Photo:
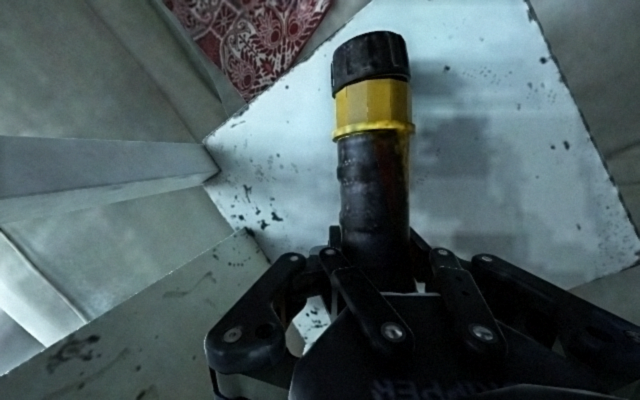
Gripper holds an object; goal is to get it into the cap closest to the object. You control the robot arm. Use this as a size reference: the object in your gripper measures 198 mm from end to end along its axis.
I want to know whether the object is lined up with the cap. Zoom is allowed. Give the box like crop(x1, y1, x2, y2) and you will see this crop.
crop(170, 0, 550, 380)
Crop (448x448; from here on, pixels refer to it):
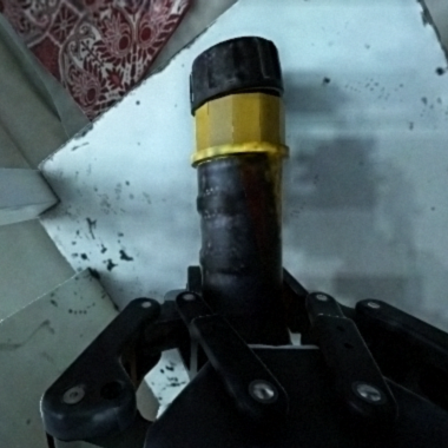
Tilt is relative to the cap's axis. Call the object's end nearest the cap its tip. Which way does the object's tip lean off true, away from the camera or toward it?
Away
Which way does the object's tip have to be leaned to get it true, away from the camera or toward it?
Toward
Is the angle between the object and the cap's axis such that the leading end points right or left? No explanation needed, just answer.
right
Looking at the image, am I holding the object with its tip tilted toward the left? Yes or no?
No
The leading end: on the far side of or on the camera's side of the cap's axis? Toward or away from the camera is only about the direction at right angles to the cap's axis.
camera's side
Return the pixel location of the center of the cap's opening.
[236, 106]
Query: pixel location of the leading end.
[237, 112]
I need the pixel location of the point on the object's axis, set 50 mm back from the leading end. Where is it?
[239, 208]
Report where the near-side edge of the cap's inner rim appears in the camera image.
[234, 91]
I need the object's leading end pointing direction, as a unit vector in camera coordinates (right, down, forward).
[-0.04, -1.00, -0.07]
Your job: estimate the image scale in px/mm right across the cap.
1.8
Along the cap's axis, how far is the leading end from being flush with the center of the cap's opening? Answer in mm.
7.7 mm
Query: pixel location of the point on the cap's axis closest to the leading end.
[237, 120]
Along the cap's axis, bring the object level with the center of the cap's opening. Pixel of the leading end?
[236, 97]
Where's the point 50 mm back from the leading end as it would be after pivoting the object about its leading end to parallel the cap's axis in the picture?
[248, 207]
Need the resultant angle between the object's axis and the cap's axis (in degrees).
7 degrees
